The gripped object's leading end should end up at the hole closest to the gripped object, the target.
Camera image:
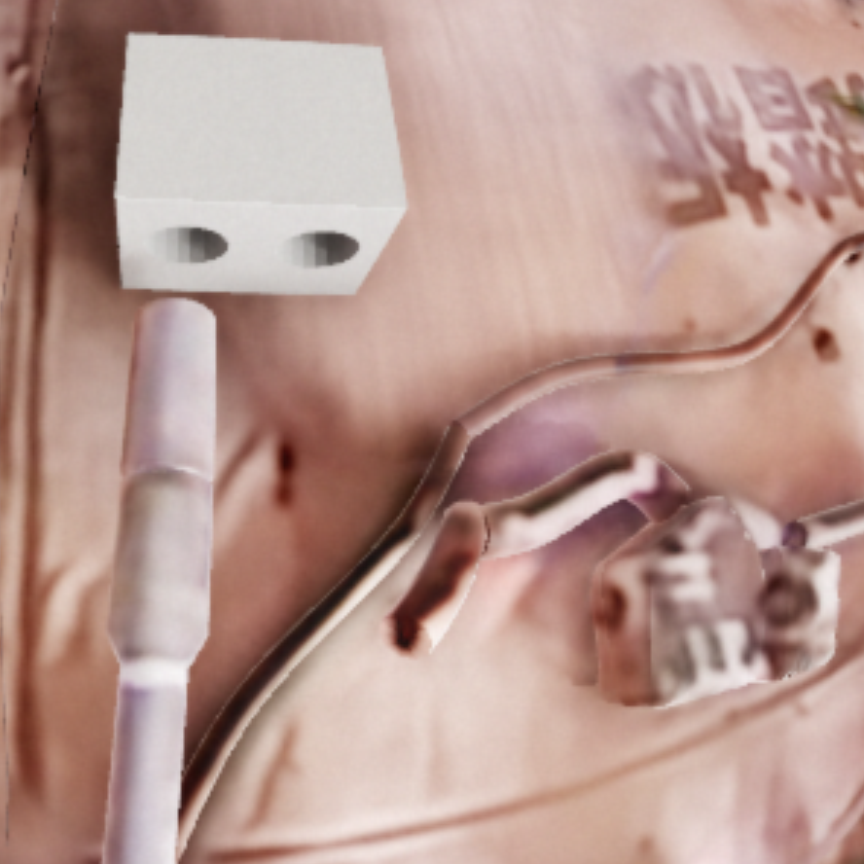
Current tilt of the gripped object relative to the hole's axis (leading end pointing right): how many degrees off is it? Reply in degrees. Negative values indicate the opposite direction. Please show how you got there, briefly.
Leading end at [174, 318]
50 mm back along its center line: [162, 536]
If it were straight, that would be at [165, 544]
The difference has a component of 3.1 px left
At about 5.11 px/mm, that's 3.1 / 5.11 = 0.6 mm
Its back end leans asin(0.6 / 50) = 1° that way, so its leading end points right
=> 1
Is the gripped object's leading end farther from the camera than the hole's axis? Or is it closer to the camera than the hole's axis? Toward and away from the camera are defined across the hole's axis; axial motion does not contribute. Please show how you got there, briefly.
Leading end at [174, 318], hole at [185, 245]
Gap along the axis ≈ 16.0 mm
Pushed straight in, it lands at [176, 254]
Its miss has a component of 8.5 px farther from the camera
Scale that way ≈ 1.89 px/mm
Offset = 8.5 / 1.89 = 4.5 mm
=> Farther
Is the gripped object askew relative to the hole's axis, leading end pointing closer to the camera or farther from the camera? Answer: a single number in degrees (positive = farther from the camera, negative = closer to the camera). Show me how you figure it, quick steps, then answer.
If it were straight, the gripped object would be seen about 69° from end-on
It's seen about 58° from end-on
Its back end leans 69 - 58 = 11° closer to the camera, so its leading end points farther from the camera
=> 11
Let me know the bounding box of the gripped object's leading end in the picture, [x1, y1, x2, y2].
[133, 296, 216, 339]
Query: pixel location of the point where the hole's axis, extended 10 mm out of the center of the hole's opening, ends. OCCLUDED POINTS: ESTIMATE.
[184, 286]
